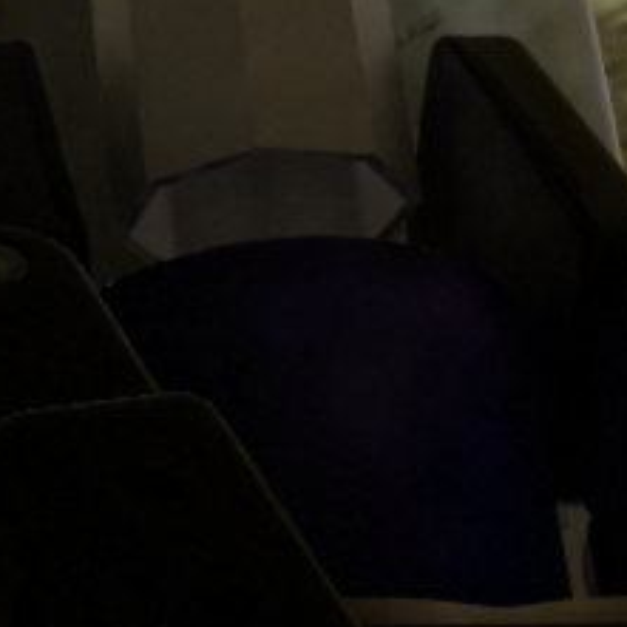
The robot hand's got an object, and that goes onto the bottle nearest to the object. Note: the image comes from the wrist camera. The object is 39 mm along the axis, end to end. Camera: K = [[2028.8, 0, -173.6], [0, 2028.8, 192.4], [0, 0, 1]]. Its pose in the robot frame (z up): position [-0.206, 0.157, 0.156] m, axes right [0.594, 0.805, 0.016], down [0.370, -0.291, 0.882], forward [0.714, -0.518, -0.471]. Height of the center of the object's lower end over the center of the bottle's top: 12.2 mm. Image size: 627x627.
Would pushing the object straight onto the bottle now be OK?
Not yet. Tilt the object's rear end 4.5° away from the camera, pivoting on its leading end. Shift the object 1 mm right and 2 mm away from the camera. Then slide it straight on.
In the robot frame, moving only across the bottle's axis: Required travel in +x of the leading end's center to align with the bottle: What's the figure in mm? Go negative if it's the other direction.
2
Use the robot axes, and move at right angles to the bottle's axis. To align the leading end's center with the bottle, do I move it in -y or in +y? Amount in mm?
0 mm
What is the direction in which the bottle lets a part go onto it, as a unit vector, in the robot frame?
[0.00, 0.00, -1.00]
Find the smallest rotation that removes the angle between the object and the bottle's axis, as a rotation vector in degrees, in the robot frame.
[2, 4, 0]
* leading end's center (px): (275, 353)
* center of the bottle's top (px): (265, 219)
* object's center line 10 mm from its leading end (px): (291, 476)
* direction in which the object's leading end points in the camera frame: [0.00, -0.84, 0.54]
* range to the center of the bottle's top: 16.3 cm
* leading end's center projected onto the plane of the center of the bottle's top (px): (256, 208)
